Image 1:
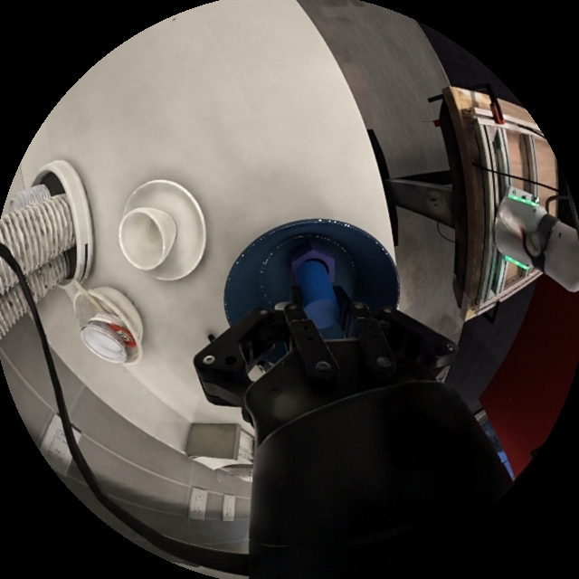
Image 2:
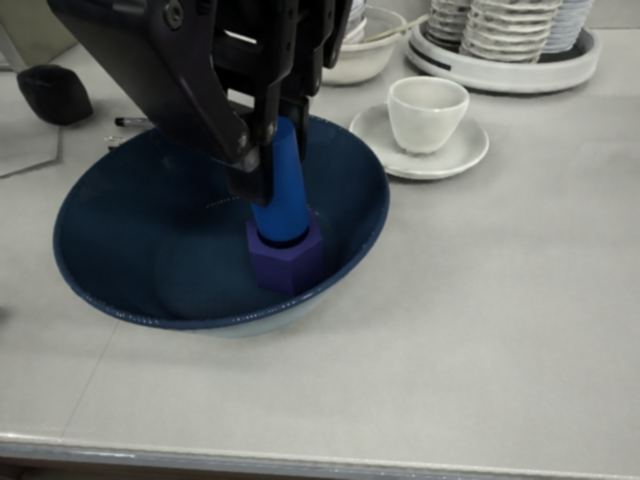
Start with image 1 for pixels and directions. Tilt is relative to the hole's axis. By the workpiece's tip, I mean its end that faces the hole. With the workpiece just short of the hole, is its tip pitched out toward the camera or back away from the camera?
Out toward the camera
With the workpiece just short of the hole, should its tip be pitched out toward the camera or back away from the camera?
Back away from the camera
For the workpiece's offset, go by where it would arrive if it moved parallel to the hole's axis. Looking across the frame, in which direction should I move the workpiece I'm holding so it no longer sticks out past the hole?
To the right.
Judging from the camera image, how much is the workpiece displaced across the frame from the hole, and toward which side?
2.5 mm toward the left
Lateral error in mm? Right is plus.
-2.5 mm
